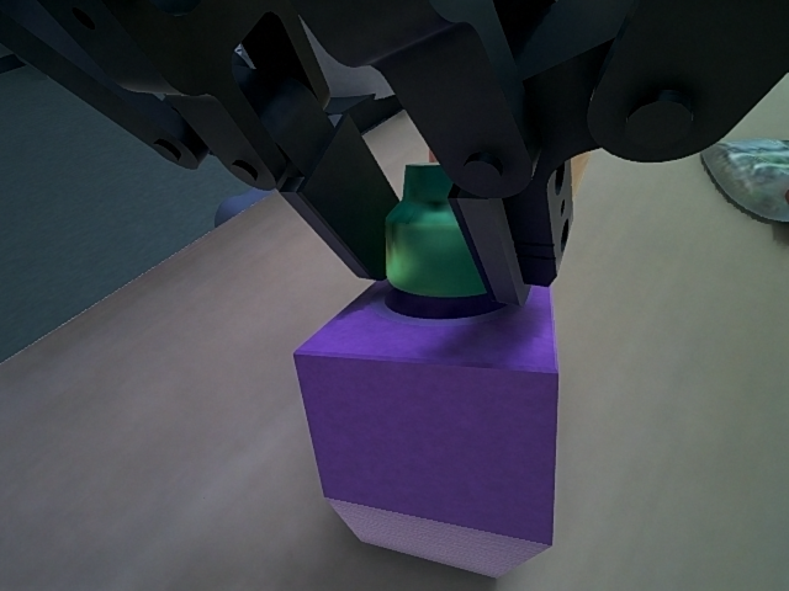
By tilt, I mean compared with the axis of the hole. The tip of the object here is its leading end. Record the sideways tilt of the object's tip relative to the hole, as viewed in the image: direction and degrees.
Left, 3°
